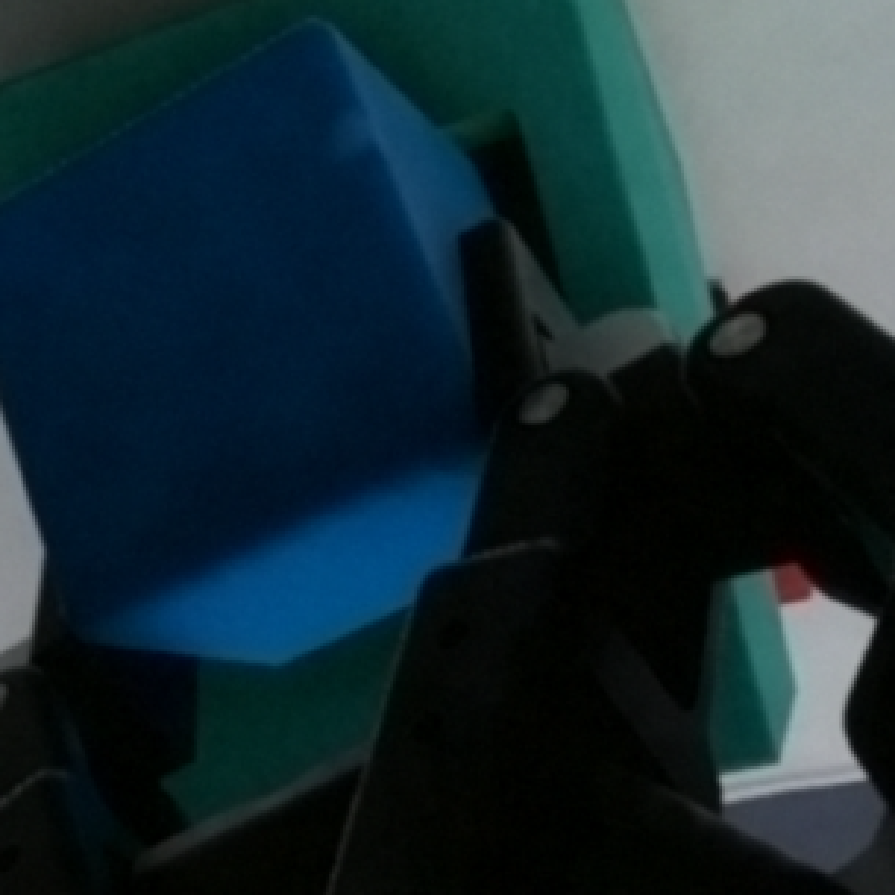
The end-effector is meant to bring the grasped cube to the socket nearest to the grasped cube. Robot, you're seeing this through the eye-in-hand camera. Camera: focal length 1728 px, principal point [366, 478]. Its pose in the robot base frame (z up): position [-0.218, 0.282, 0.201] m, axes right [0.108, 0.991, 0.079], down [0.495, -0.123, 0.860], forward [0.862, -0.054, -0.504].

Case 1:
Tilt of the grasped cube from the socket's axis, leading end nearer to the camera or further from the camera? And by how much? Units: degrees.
nearer, 3°
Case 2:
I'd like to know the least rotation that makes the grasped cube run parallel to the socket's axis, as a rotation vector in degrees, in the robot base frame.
[-6, 16, -1]
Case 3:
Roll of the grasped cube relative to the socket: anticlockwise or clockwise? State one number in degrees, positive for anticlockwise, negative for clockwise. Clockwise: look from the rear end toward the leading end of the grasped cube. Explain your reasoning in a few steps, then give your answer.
Across its leading end, its midline runs from [214, 495] to [546, 327]
Matched to the socket, that would run from [206, 461] to [557, 364]
So it's rolled about 11° anticlockwise
=> +11
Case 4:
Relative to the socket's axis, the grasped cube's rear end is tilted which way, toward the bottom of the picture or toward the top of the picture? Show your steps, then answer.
Leading end at [375, 414]
30 mm back along its center line: [274, 365]
If it were straight, that would be at [297, 437]
The difference has a component of 75.3 px toward the top of the picture
At about 8.9 px/mm, that's 75.3 / 8.9 = 8.5 mm
Its rear end leans asin(8.5 / 30) = 16° that way, so its leading end points toward the bottom of the picture
=> up
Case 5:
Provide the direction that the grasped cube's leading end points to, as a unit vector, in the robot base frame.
[0.90, 0.31, -0.30]
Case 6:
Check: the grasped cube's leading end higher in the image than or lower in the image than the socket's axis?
lower
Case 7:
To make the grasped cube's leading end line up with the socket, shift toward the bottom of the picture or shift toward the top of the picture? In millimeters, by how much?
up, 7.9 mm
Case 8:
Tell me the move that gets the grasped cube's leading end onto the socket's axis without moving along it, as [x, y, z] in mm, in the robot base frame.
[-4.5, -0.3, -6.6]
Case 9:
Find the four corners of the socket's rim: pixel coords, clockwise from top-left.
[163, 218], [514, 104], [617, 490], [262, 577]
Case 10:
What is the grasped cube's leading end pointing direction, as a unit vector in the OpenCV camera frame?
[0.39, 0.15, 0.91]
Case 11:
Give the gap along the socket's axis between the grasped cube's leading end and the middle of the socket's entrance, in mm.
8.3 mm
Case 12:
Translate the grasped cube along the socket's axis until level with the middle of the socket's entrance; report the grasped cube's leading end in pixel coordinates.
[393, 409]
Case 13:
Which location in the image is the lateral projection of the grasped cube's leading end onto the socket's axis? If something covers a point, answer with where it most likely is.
[365, 353]
